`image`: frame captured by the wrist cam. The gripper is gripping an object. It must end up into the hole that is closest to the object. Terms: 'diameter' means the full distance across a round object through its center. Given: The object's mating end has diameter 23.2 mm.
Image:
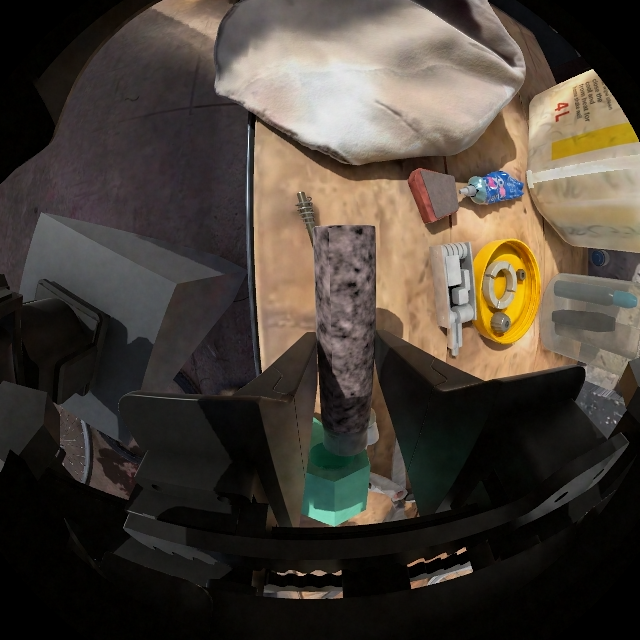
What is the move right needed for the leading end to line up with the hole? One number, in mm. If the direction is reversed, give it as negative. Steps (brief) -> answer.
Leading end at (345, 441), hole at (331, 454)
Gap along the axis ≈ 8.3 mm
Pushed straight in, it lands at (345, 454)
Its miss has a component of 13.3 px right
Scale that way ≈ 1.95 px/mm
Offset = 13.3 / 1.95 = 6.8 mm
Answer: -6.8

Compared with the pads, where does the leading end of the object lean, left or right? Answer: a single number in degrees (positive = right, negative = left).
0

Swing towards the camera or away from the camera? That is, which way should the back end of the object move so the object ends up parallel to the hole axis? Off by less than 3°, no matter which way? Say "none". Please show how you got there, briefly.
If it were straight, the object would be seen about 53° from end-on
It's seen about 47° from end-on
Its back end leans 53 - 47 = 6° towards the camera, so its leading end points away from the camera
Answer: Away
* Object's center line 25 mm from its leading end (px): (345, 401)
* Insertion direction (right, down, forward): [0.03, 0.98, 0.20]
